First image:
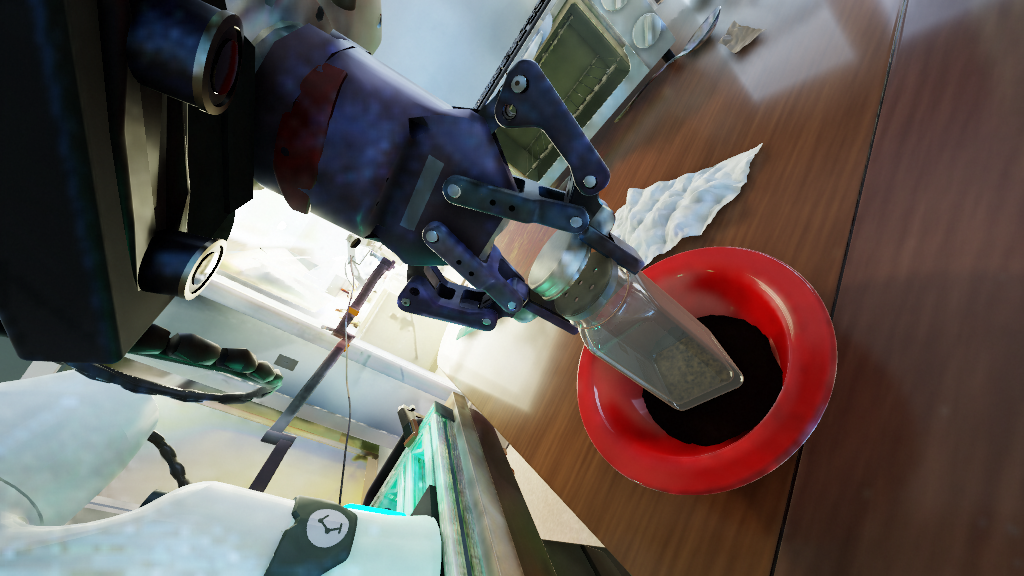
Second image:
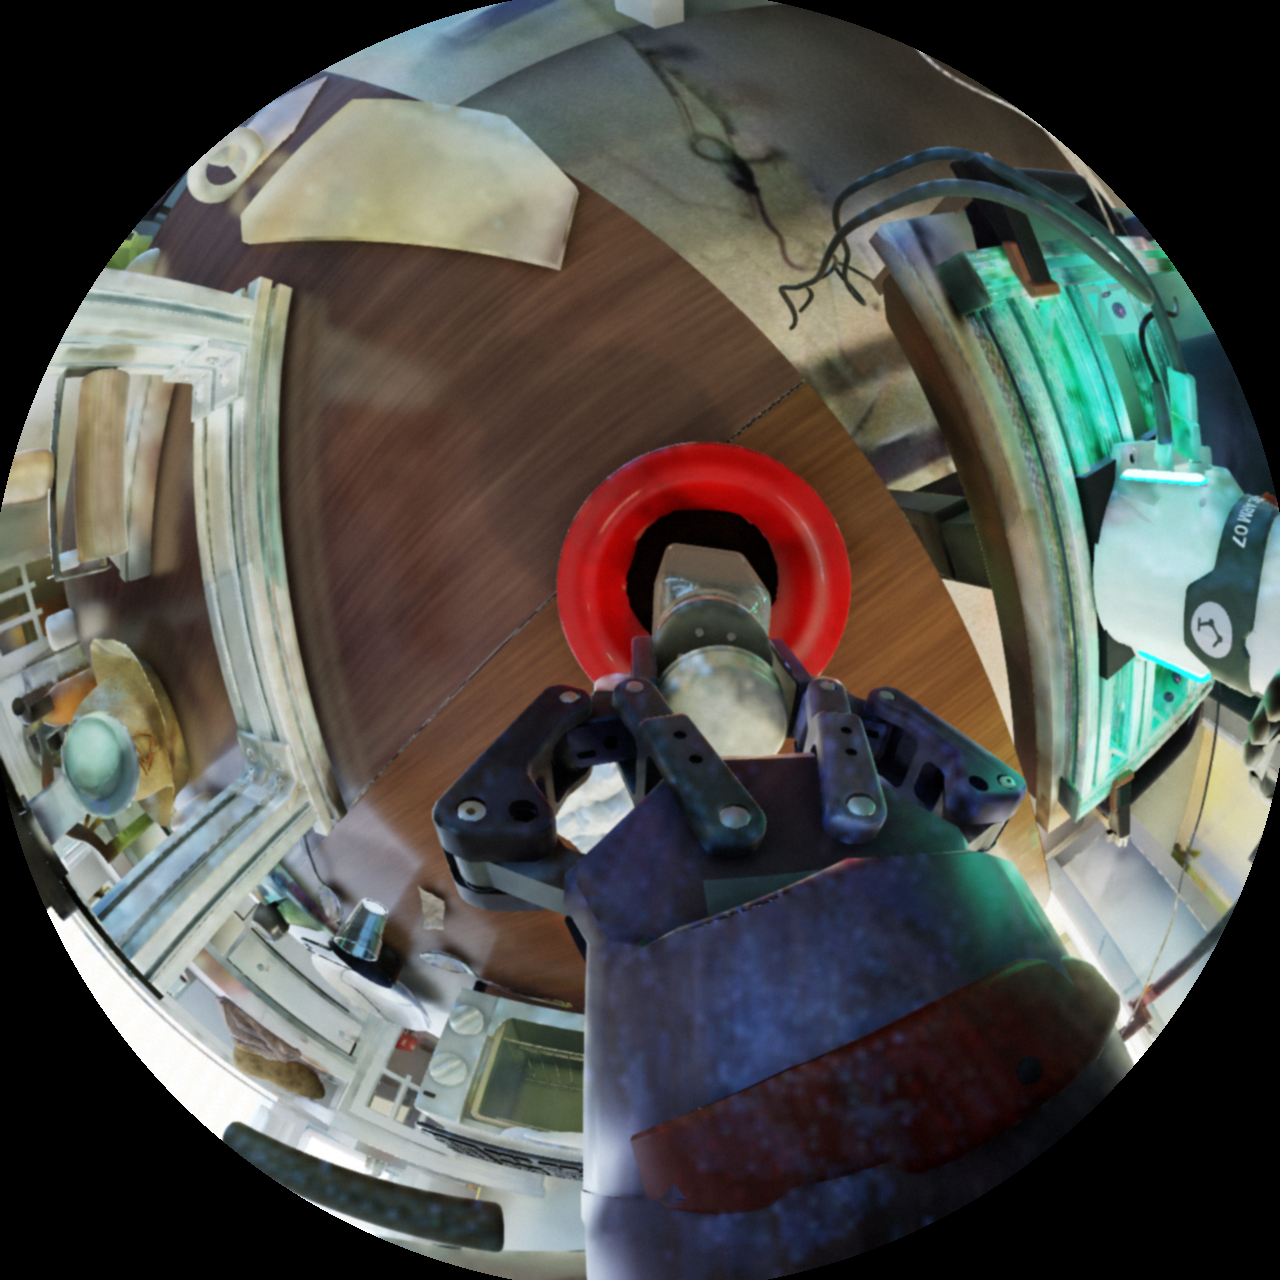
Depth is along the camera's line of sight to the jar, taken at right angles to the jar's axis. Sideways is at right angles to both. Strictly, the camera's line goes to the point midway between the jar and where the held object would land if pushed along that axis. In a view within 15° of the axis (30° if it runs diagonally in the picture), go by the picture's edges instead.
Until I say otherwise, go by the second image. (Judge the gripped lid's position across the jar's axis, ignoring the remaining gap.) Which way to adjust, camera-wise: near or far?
Near.
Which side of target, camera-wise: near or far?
Far.
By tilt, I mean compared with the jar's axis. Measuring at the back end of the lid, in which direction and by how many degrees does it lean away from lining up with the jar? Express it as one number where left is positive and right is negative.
-3.8°
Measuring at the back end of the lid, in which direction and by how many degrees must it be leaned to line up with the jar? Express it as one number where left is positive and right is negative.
+3.8°
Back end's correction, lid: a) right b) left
b
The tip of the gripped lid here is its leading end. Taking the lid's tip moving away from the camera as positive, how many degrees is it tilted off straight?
-6.8°
